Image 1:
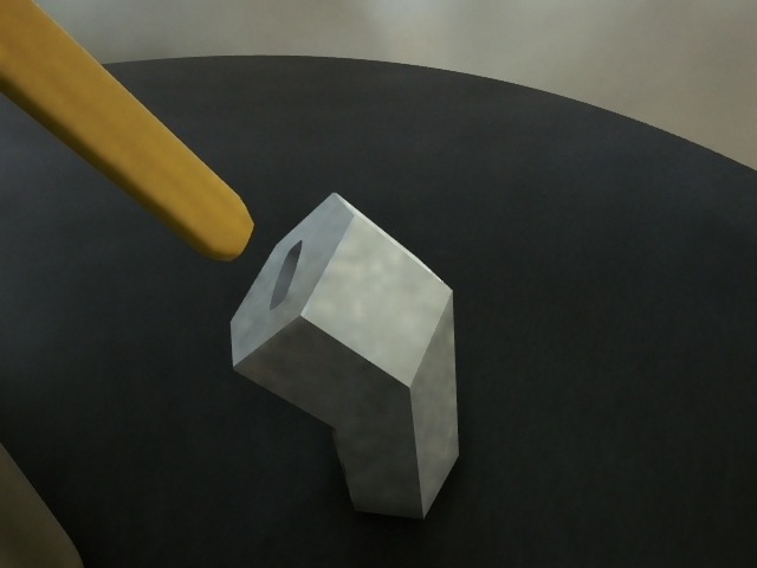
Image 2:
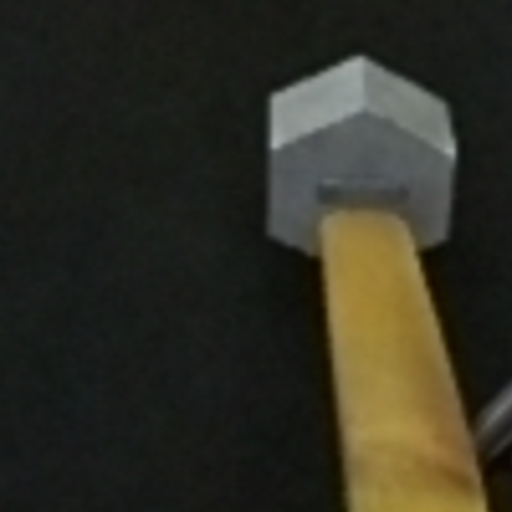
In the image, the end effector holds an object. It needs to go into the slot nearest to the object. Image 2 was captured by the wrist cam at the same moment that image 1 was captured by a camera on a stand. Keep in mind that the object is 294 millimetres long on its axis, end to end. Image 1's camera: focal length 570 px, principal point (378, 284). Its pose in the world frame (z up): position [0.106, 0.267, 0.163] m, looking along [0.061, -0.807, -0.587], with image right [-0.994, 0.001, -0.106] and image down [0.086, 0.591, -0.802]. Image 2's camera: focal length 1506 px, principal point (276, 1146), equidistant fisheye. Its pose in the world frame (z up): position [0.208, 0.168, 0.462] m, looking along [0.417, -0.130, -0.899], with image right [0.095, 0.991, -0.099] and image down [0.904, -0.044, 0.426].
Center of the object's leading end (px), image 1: (242, 241)
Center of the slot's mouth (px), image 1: (286, 274)
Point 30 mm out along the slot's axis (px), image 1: (173, 196)
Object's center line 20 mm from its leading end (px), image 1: (169, 180)
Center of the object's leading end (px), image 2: (361, 219)
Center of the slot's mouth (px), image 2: (360, 194)
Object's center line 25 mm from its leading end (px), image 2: (368, 261)
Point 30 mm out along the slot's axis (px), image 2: (365, 257)
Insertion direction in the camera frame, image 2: [0.00, -0.91, 0.41]
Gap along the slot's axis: 12.7 mm
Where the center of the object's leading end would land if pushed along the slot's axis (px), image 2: (359, 193)
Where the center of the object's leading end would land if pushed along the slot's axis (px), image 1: (287, 272)
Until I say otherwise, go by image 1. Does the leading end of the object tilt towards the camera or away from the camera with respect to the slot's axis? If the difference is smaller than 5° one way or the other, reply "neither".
Away
